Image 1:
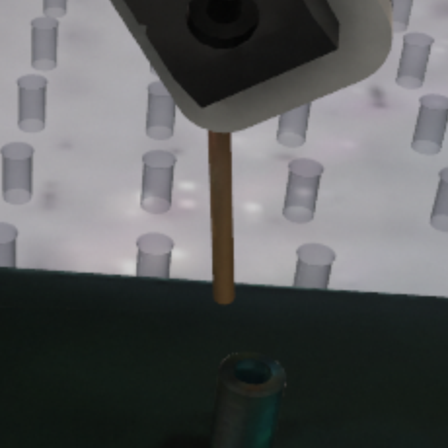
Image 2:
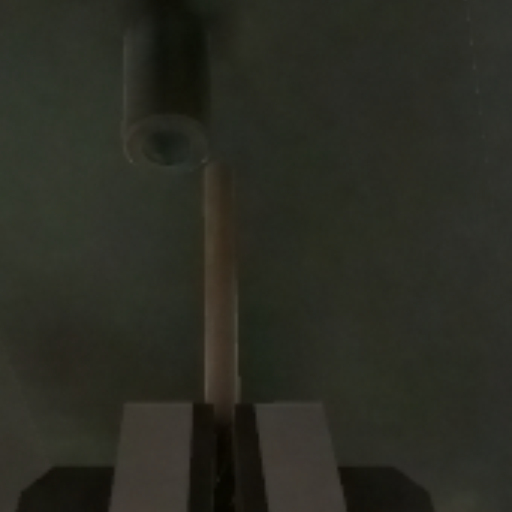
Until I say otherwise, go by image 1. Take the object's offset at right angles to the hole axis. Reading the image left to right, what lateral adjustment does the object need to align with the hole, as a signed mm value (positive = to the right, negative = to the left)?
+4 mm
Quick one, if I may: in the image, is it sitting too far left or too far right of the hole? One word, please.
left
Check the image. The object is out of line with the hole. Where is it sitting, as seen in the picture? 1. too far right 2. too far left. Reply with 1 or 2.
2
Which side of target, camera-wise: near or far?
Far.
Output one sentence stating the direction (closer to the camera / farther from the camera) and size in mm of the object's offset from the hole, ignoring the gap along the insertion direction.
The object is 4 mm farther from the camera.
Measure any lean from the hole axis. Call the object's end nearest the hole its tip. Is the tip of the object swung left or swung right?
It's swung right.
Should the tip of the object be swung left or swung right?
It should be swung left.
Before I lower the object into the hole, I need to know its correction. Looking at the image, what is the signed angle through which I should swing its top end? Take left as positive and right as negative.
-7°
